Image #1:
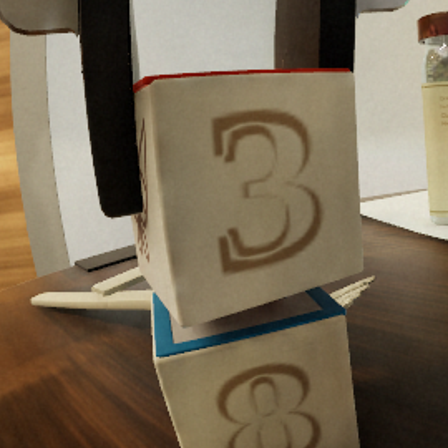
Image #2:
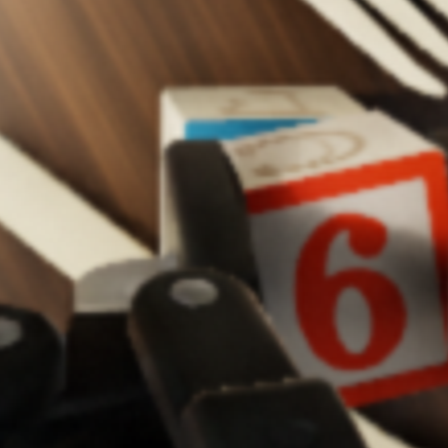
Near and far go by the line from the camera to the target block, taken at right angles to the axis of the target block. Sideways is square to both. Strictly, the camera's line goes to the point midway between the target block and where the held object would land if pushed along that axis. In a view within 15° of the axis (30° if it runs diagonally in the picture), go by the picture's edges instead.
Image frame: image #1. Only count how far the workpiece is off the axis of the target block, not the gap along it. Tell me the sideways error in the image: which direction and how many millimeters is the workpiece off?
Right, 1.6 mm
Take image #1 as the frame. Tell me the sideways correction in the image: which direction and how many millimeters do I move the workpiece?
Left, 1.6 mm
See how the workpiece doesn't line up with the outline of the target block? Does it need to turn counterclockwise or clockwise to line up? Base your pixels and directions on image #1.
clockwise
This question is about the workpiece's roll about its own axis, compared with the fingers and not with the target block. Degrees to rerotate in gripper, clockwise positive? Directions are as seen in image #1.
+10.1°
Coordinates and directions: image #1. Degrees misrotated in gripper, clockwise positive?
-10.1°
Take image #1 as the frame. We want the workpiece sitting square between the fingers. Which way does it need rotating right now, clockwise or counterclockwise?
It needs rotating clockwise, by 10.1°.
